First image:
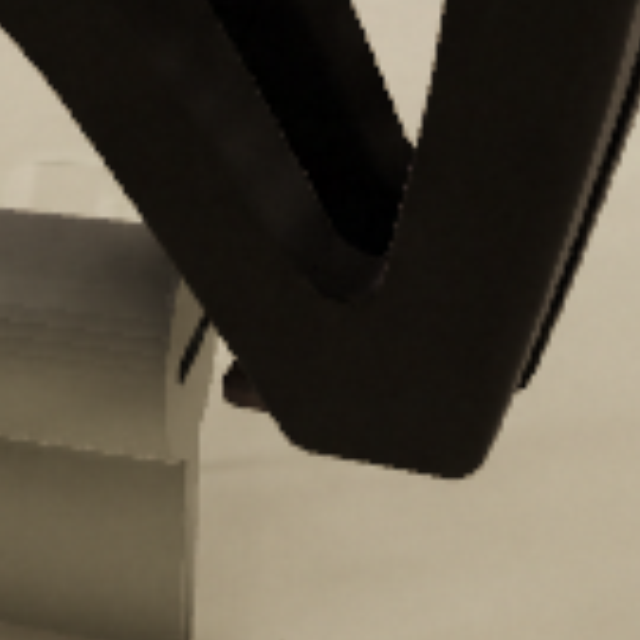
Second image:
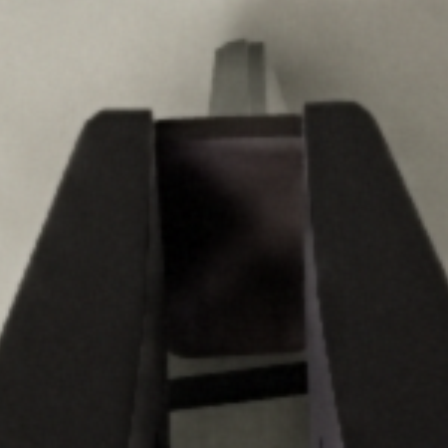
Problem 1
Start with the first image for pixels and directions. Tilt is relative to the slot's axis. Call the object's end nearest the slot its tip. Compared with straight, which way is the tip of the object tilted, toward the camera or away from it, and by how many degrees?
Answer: Away from the camera, 13°

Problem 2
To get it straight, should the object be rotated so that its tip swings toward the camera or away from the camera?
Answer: Toward the camera

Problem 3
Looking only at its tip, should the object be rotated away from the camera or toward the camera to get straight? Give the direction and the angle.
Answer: Toward the camera, 13°

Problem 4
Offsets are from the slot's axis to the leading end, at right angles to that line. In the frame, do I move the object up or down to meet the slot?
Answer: up

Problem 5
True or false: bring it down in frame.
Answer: False

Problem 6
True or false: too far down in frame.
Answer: True

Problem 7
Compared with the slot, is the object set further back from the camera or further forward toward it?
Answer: Further forward
